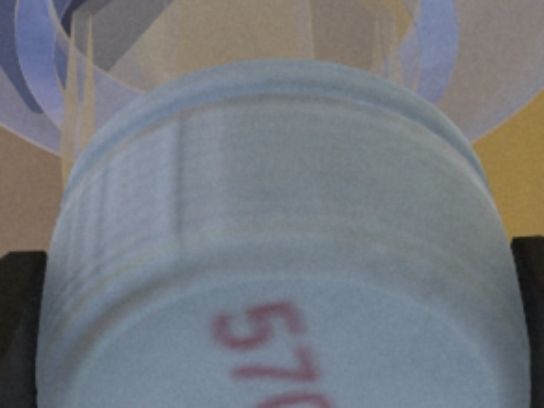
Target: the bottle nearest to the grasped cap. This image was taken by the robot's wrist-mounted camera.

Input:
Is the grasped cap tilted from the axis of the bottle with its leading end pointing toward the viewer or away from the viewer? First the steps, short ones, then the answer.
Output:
If it were straight, the grasped cap would be seen about 48° from end-on
It's seen about 45° from end-on
Its tail end leans 48 - 45 = 3° toward the viewer, so its leading end points away from the viewer
=> Away
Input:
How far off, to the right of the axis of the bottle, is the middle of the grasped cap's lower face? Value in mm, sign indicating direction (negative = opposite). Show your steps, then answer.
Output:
Leading end at x=276, y=221, bottle at x=236, y=196
Gap along the axis ≈ 1.9 mm
Pushed straight on, it lands at x=275, y=201
Its miss has a component of 39.0 px to the right
Scale that way ≈ 13.29 px/mm
Offset = 39.0 / 13.29 = 2.9 mm
=> +2.9
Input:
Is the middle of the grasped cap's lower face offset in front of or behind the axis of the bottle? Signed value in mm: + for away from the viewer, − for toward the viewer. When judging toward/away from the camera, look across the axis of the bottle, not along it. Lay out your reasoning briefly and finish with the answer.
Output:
Leading end at x=276, y=221, bottle at x=236, y=196
Gap along the axis ≈ 1.9 mm
Pushed straight on, it lands at x=275, y=201
Its miss has a component of 6.5 px away from the viewer
Scale that way ≈ 9.12 px/mm
Offset = 6.5 / 9.12 = 0.7 mm
=> +0.7
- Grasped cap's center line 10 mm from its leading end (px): x=280, y=325
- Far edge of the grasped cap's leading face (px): x=278, y=367
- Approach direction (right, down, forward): [-0.02, -0.59, 0.81]
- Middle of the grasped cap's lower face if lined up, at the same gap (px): x=236, y=215
